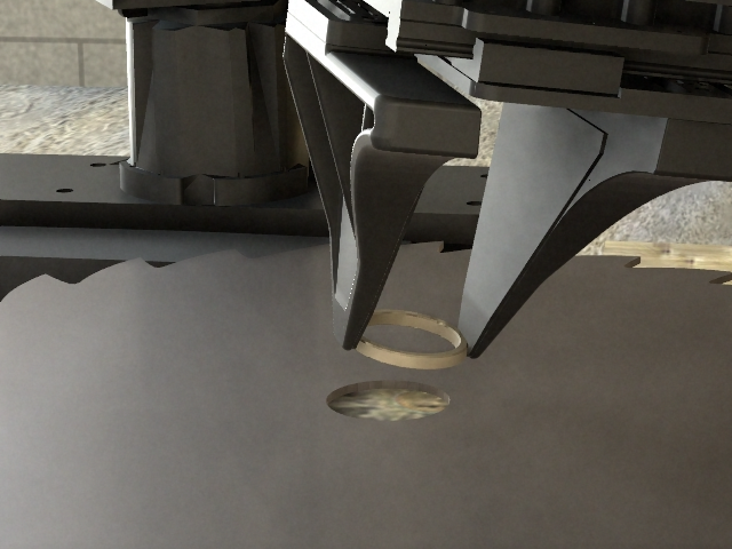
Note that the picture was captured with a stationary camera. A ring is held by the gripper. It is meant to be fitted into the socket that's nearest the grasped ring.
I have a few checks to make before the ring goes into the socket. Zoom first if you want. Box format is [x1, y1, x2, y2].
[250, 220, 560, 530]
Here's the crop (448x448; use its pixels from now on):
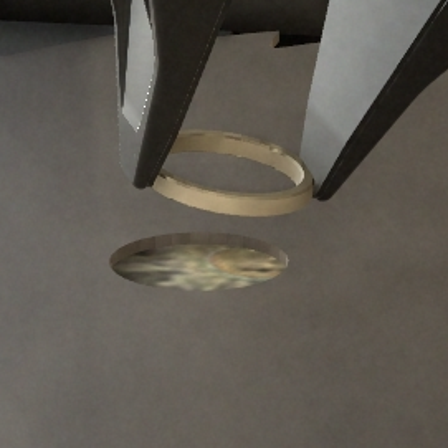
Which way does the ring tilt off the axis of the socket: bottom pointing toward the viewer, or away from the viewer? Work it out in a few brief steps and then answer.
Bottom at (224, 181)
10 mm back along its center line: (234, 126)
If it were straight, that would be at (224, 124)
The difference has a component of 1.1 px toward the viewer
At about 1.68 px/mm, that's 1.1 / 1.68 = 0.7 mm
Its top leans asin(0.7 / 10) = 4° that way, so its bottom points away from the viewer
Answer: away
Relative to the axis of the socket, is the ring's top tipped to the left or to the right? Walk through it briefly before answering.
Bottom at (224, 181)
10 mm back along its center line: (234, 126)
If it were straight, that would be at (224, 124)
The difference has a component of 9.7 px to the right
At about 5.9 px/mm, that's 9.7 / 5.9 = 1.6 mm
Its top leans asin(1.6 / 10) = 9° that way, so its bottom points to the left
Answer: right
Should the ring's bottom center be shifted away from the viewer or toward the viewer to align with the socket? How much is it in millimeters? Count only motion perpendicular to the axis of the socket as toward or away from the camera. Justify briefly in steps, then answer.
Bottom at (224, 181), socket at (198, 260)
Gap along the axis ≈ 12.8 mm
Pushed straight in, it lands at (224, 252)
Its miss has a component of 8.3 px away from the viewer
Scale that way ≈ 1.91 px/mm
Offset = 8.3 / 1.91 = 4.3 mm
Answer: toward, 4.3 mm
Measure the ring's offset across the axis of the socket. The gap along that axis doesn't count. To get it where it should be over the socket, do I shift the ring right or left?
left
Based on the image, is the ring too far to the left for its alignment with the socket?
No
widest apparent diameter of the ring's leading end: 177 px
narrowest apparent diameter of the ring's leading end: 64 px
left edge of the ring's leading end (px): (136, 167)
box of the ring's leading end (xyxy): [136, 146, 312, 217]
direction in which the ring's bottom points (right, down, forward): [-0.15, 0.93, 0.33]
